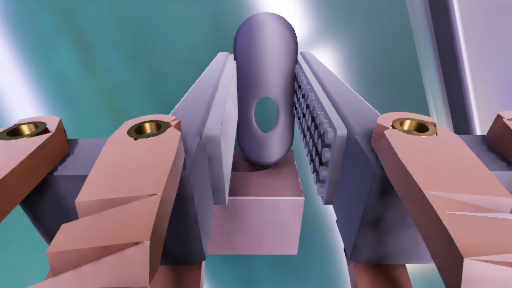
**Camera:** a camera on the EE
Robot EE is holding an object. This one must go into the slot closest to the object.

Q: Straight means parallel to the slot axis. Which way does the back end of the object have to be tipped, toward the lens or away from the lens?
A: Toward the lens
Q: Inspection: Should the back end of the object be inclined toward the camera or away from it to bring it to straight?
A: The back end should be inclined 11° toward the camera.
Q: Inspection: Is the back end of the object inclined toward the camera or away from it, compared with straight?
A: The back end is inclined 11° away from the camera.
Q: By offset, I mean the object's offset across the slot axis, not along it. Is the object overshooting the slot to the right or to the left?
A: right
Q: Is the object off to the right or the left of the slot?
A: It's off to the right.
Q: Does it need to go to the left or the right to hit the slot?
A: left
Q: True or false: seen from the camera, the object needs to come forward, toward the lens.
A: False
